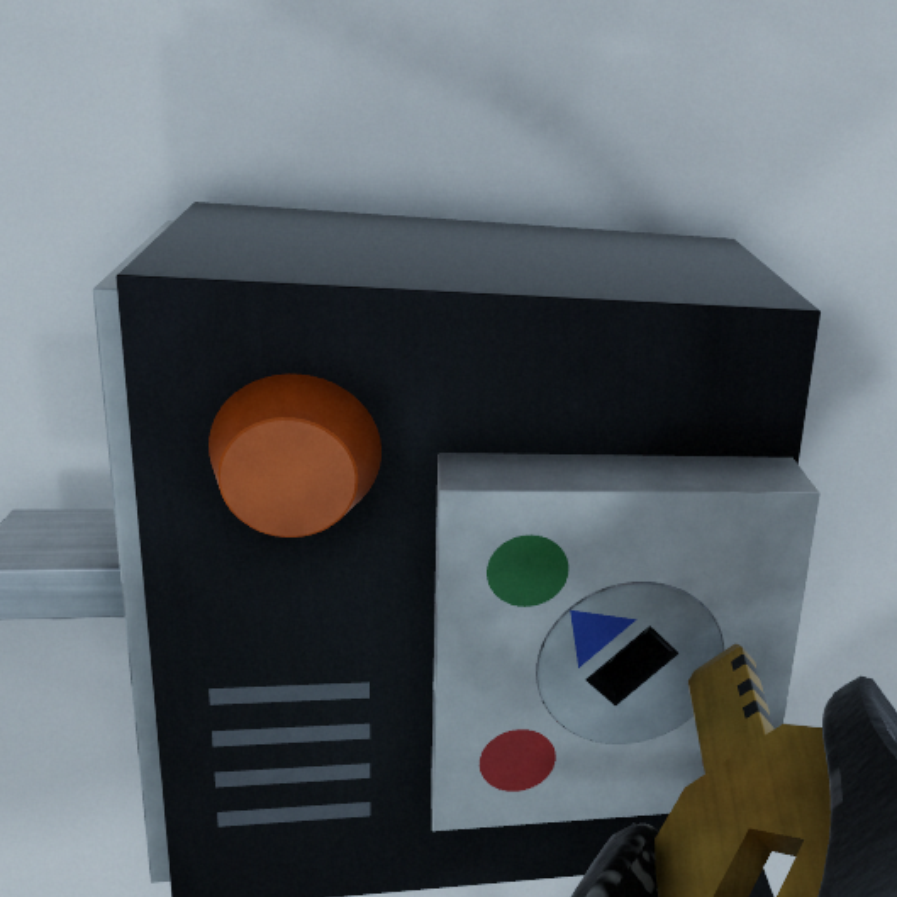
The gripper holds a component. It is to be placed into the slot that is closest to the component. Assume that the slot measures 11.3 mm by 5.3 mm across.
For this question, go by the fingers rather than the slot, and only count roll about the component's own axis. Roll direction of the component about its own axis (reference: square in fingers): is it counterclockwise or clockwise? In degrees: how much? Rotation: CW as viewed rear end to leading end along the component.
1 degree clockwise
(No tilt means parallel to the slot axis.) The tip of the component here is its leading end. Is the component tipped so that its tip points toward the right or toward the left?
Its tip points toward the right.
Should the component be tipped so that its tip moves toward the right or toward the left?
Its tip should move toward the left.
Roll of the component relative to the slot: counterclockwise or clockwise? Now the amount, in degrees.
3 degrees clockwise
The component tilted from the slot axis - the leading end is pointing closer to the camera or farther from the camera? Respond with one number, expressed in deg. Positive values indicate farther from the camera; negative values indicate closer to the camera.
0
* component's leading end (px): [718, 660]
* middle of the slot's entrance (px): [632, 666]
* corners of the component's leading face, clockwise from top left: [688, 670], [737, 638], [748, 650], [700, 682]
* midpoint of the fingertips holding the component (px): [783, 828]
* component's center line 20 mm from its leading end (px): [738, 746]
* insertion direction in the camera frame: [-0.24, -0.38, 0.89]
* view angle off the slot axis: 35 degrees
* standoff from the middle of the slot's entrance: 7 mm
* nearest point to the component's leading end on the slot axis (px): [640, 693]
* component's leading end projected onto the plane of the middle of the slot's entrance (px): [707, 634]
